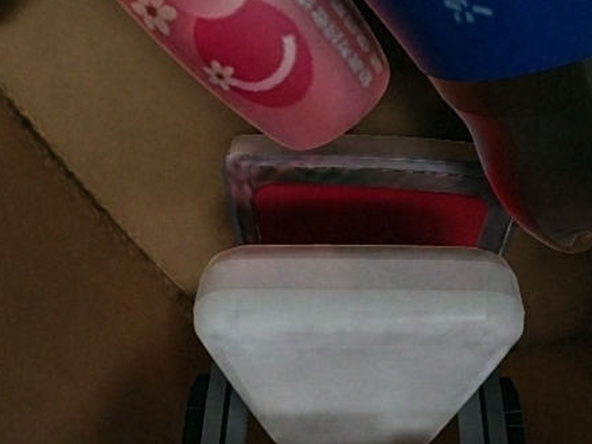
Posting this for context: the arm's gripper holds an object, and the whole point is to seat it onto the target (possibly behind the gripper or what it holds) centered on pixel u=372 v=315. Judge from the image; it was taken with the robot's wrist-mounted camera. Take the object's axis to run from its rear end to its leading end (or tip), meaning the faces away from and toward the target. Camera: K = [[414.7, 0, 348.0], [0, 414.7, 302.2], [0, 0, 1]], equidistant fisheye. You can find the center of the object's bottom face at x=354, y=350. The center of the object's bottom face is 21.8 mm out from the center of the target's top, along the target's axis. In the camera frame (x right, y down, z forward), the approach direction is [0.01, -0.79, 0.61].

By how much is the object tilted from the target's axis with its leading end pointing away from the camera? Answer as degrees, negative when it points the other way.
-6
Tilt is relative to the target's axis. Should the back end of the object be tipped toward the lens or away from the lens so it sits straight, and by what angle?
Toward the lens, 6°
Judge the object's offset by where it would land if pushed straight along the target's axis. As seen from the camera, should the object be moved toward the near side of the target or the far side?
far
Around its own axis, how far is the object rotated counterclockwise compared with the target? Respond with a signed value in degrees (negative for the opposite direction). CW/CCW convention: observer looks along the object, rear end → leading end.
0
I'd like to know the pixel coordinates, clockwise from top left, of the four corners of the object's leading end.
x=212, y=238, x=506, y=243, x=422, y=402, x=278, y=400
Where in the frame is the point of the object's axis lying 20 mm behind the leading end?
x=353, y=413
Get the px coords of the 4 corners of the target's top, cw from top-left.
x=217, y=162, x=545, y=174, x=449, y=392, x=277, y=390
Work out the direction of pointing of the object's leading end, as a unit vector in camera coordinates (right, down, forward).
[0.01, -0.85, 0.52]
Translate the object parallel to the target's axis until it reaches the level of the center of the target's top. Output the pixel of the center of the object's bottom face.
x=354, y=294
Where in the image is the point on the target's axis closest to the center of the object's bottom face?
x=374, y=369
